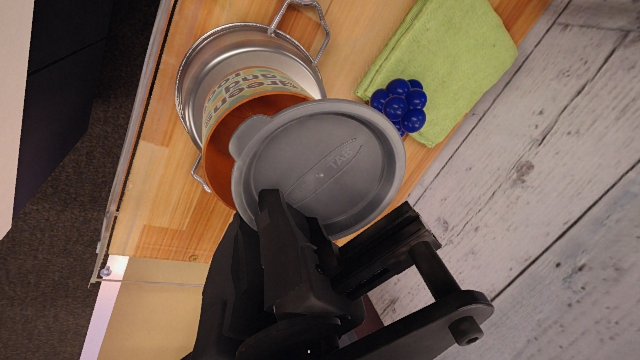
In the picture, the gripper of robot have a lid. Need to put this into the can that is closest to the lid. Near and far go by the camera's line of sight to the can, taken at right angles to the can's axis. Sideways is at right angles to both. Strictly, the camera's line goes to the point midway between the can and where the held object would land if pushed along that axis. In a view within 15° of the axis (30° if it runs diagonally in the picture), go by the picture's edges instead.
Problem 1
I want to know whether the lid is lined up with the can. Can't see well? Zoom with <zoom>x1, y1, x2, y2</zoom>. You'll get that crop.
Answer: <zoom>110, 0, 470, 360</zoom>
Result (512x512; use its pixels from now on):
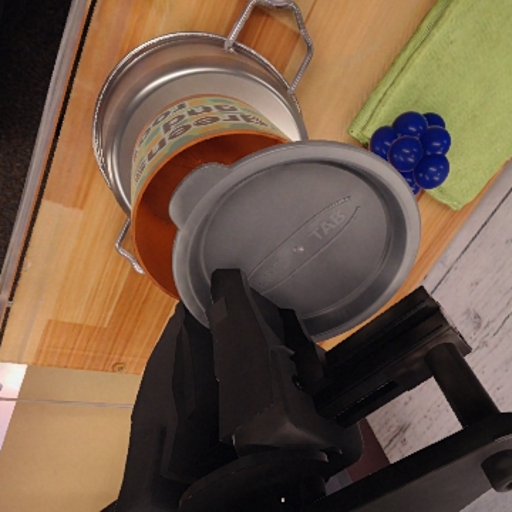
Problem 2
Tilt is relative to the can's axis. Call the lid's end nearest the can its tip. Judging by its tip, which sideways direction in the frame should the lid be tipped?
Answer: Left
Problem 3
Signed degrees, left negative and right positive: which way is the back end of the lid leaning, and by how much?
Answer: -7.3°
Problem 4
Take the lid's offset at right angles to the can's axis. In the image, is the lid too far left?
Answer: No
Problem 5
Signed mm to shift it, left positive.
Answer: 12.5 mm
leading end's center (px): (298, 249)
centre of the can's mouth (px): (240, 231)
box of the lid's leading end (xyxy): [197, 156, 391, 319]
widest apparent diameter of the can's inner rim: 197 px
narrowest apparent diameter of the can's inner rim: 169 px
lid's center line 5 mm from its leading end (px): (302, 260)
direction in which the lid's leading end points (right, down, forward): [-0.22, -0.59, 0.78]
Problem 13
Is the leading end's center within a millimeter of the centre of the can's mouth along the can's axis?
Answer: no
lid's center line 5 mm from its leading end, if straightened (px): (304, 259)
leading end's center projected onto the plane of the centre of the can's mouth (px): (276, 214)
